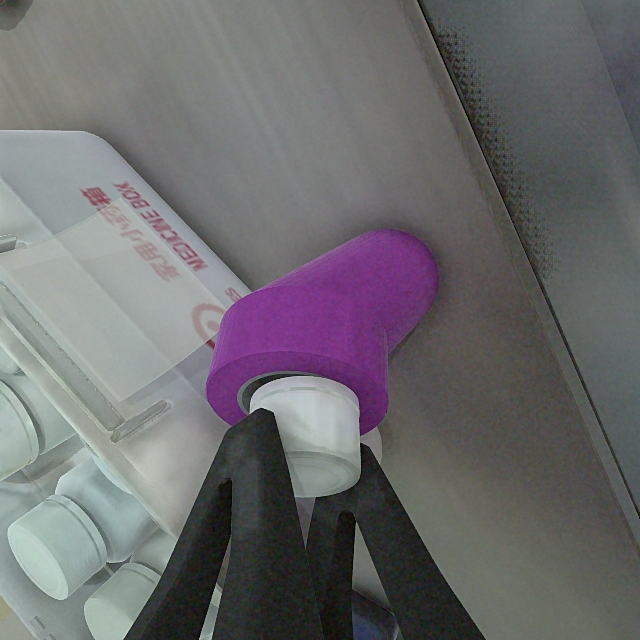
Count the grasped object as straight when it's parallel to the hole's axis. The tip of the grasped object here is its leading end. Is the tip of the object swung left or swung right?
It's swung left.

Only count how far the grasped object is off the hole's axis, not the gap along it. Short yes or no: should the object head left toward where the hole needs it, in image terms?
Yes

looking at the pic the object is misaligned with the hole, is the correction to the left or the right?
to the left

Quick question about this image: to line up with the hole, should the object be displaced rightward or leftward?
It should be displaced leftward.

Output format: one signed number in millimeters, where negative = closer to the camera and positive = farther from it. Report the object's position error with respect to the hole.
-2.1
